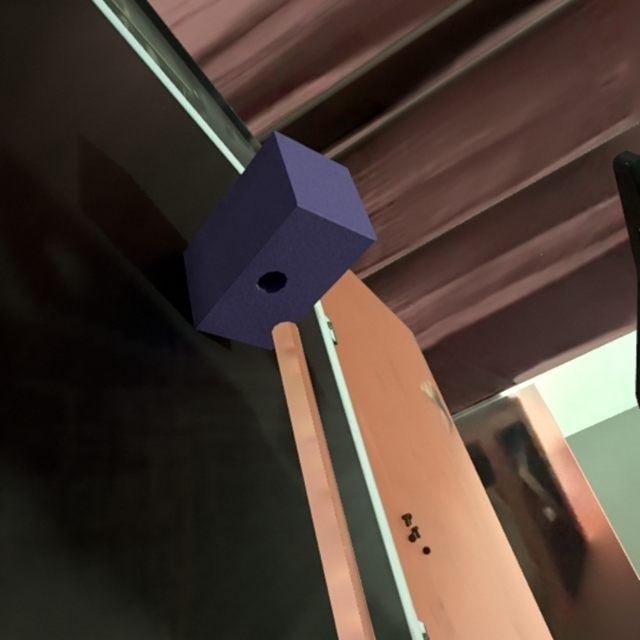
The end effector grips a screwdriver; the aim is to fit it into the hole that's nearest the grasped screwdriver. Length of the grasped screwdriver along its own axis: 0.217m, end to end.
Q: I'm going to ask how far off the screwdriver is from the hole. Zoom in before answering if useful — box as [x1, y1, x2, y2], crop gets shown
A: [130, 200, 370, 440]
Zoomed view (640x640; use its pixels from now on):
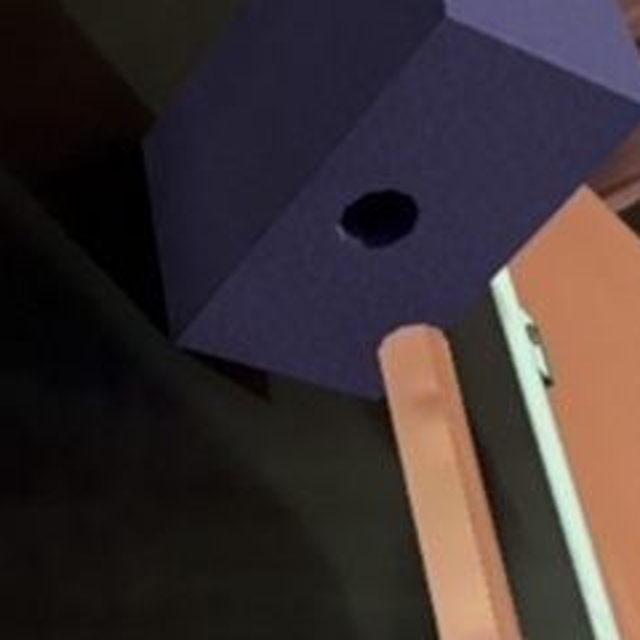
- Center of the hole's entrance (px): (379, 219)
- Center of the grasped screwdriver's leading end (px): (412, 346)
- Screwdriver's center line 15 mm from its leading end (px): (448, 482)
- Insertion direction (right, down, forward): [-0.23, -0.75, 0.62]
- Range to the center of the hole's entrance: 17.0 cm
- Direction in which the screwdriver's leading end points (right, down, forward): [-0.23, -0.73, 0.64]
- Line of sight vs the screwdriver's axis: 50°
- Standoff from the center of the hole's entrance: 19 mm
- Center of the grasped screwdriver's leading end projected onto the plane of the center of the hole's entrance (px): (372, 191)
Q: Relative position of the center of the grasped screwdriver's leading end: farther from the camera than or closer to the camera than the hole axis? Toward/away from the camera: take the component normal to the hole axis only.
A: Closer
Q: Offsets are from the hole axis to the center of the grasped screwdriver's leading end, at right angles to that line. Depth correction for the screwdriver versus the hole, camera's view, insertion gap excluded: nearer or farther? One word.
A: farther
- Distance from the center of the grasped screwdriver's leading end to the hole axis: 4 mm
